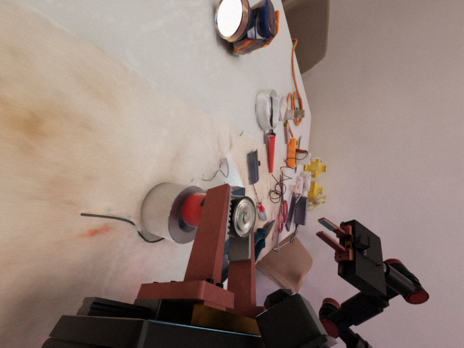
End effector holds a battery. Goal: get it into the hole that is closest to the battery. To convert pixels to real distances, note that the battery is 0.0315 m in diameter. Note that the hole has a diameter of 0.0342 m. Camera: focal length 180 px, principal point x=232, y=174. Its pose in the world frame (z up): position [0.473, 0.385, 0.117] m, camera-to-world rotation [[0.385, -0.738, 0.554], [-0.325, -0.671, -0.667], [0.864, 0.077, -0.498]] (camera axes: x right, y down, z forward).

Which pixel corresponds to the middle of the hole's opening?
x=191, y=214
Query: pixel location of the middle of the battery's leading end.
x=195, y=209
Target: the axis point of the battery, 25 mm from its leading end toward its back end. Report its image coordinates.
x=214, y=212
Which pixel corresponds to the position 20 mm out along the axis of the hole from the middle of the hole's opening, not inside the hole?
x=208, y=218
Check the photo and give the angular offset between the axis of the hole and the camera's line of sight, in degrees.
50.0
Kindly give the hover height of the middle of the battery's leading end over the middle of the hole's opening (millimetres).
4.7
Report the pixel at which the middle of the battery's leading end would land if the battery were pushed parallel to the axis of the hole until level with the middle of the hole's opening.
x=191, y=208
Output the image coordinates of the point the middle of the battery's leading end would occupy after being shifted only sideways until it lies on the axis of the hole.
x=195, y=215
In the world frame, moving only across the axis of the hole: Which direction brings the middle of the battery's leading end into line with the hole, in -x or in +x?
-x
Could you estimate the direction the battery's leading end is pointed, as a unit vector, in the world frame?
[0.03, -0.17, -0.99]
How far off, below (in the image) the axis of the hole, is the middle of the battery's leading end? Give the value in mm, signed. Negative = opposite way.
-5.4
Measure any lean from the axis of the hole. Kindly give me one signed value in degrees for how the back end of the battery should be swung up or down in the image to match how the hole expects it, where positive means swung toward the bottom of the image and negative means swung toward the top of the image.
+2.5°
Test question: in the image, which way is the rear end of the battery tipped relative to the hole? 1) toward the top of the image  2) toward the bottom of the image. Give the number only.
1
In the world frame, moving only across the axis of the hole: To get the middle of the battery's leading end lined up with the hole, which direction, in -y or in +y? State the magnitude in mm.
4.3 mm -y
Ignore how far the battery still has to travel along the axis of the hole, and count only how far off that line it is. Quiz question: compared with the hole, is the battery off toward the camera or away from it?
Toward it
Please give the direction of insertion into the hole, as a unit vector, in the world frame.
[0.00, 0.00, -1.00]
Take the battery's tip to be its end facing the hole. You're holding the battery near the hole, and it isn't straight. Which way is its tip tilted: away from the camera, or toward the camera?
away
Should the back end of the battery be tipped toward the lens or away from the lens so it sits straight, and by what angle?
Away from the lens, 9.6°
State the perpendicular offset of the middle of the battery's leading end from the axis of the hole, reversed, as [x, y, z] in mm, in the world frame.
[-4.0, -4.3, 0.0]
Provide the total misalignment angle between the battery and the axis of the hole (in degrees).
9.9
